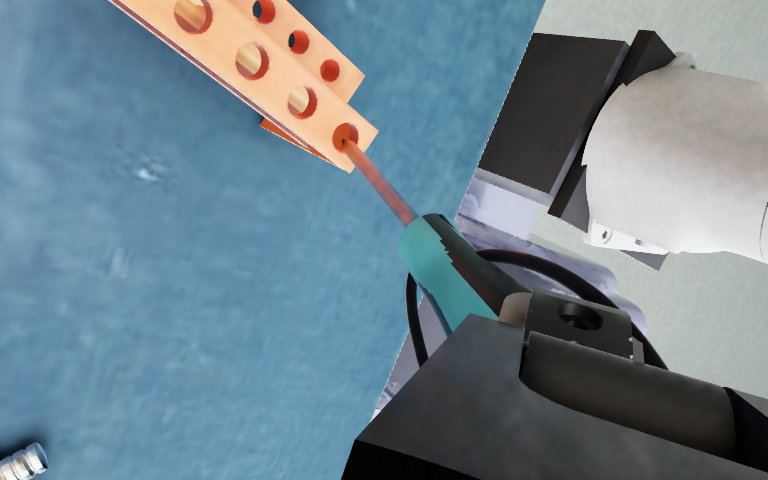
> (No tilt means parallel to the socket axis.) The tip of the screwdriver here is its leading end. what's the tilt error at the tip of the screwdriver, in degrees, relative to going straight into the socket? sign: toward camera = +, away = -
-11°
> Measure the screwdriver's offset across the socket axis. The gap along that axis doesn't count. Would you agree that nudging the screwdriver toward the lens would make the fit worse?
Yes
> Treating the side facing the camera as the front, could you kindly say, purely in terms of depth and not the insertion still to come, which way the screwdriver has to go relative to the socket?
Toward the back
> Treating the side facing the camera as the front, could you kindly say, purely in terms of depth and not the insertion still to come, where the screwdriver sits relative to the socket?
In front of it
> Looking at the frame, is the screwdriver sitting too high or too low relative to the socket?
Too low
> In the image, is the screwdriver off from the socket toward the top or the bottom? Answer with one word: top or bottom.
bottom
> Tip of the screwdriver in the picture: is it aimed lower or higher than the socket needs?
higher
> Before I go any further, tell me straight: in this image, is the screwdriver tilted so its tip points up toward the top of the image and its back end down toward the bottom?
Yes
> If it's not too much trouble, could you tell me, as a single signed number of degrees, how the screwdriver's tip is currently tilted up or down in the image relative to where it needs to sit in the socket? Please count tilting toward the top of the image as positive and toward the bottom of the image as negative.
+10°
